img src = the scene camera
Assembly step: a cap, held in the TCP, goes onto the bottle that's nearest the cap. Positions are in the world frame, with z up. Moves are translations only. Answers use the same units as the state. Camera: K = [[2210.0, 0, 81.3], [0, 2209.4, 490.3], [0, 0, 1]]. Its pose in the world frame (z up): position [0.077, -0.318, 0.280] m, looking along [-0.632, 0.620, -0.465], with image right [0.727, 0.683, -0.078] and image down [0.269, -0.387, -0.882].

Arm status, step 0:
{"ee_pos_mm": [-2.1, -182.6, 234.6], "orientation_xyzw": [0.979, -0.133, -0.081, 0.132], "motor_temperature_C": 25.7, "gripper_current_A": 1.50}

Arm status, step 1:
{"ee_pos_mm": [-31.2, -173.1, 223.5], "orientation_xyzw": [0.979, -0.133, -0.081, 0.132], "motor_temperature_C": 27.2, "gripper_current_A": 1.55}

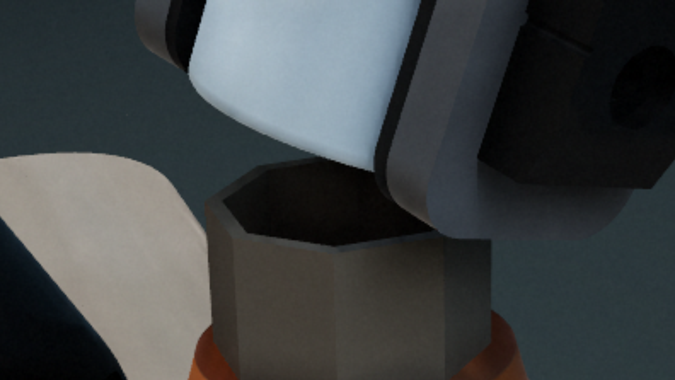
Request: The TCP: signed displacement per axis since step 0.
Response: [-29.1, 9.5, -11.1]
